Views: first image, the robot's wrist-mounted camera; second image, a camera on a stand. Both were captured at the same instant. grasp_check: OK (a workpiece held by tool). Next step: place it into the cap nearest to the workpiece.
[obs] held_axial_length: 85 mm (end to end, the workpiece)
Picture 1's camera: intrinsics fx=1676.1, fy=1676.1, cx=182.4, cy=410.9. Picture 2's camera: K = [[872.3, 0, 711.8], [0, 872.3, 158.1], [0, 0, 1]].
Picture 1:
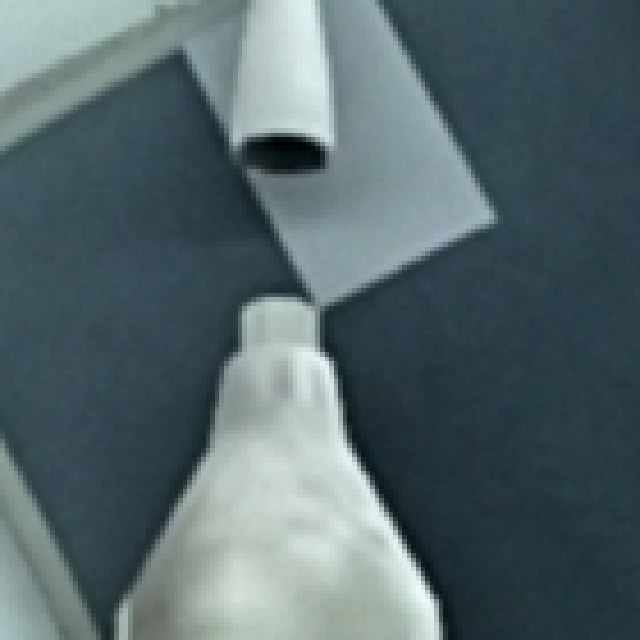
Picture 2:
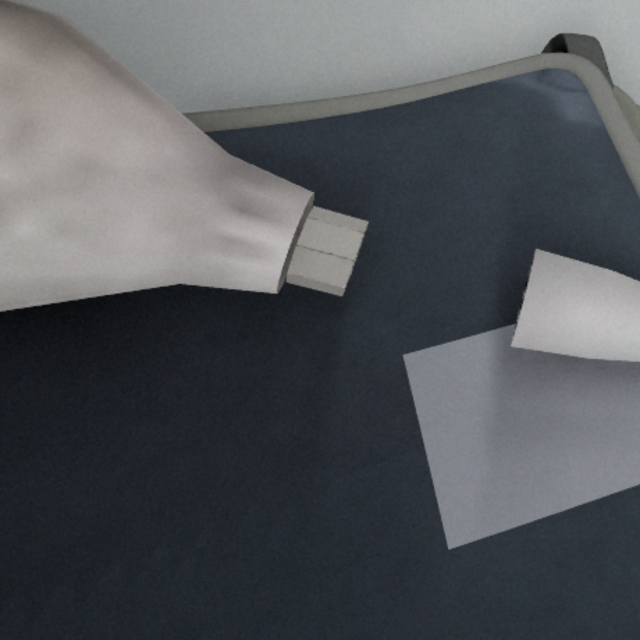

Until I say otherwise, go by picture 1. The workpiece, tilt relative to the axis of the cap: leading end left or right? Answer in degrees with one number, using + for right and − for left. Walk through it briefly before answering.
Leading end at (279, 315)
30 mm back along its center line: (279, 503)
If it were straight, that would be at (277, 513)
The difference has a component of 1.7 px right
At about 7.07 px/mm, that's 1.7 / 7.07 = 0.2 mm
Its back end leans asin(0.2 / 30) = 0° that way
Answer: 0
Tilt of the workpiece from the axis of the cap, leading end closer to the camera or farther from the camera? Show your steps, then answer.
If it were straight, the workpiece would be seen about 70° from end-on
It's seen about 61° from end-on
Its back end leans 70 - 61 = 9° closer to the camera, so its leading end points farther from the camera
Answer: Farther
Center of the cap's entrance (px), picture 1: (282, 155)
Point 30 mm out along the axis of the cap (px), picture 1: (280, 340)
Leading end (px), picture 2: (355, 258)
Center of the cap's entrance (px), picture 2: (523, 297)
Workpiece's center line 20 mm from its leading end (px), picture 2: (216, 221)
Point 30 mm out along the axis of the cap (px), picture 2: (328, 254)
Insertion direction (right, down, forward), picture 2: [0.95, 0.25, 0.19]
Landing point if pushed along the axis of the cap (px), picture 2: (523, 295)
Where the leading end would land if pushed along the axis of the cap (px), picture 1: (281, 155)
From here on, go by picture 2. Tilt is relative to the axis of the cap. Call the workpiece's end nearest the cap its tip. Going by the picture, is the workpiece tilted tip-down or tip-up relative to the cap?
tip-down
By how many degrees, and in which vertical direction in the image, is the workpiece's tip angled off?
3° down
